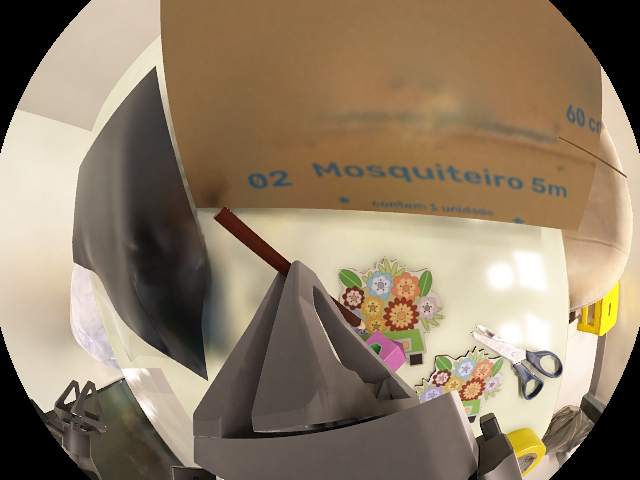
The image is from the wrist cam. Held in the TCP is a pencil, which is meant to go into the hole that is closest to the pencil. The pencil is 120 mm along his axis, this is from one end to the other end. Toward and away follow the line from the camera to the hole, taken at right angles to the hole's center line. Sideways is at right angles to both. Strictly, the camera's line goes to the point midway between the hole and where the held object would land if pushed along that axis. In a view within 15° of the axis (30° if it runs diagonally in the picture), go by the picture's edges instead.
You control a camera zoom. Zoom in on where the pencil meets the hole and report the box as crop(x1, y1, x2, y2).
crop(310, 300, 410, 400)
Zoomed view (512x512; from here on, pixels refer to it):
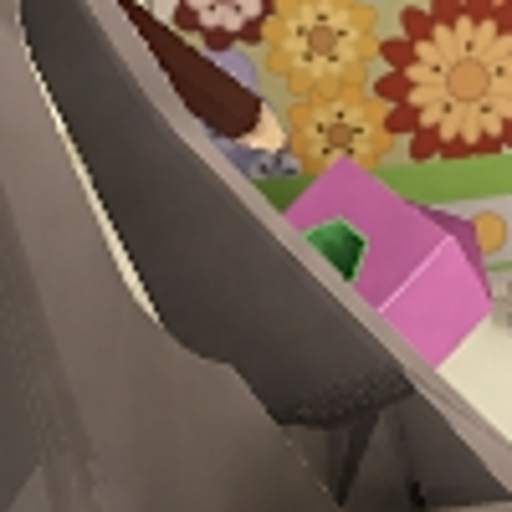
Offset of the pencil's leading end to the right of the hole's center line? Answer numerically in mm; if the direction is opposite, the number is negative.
5.0
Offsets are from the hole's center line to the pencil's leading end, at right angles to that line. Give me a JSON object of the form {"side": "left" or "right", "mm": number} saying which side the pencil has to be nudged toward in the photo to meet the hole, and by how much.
{"side": "left", "mm": 5.0}
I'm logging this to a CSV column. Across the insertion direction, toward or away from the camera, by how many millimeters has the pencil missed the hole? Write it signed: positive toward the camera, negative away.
-3.6
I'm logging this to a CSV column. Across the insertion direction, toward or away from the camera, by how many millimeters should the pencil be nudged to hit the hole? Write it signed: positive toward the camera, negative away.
3.6
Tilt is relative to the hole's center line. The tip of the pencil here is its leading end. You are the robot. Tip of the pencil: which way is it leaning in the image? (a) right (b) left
a
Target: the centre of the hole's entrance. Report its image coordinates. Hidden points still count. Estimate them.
(326, 257)
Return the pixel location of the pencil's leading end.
(291, 152)
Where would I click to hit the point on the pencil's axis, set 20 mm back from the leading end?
(216, 97)
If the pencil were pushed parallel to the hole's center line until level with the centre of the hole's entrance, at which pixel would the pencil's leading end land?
(341, 221)
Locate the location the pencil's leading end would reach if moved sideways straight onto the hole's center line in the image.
(274, 191)
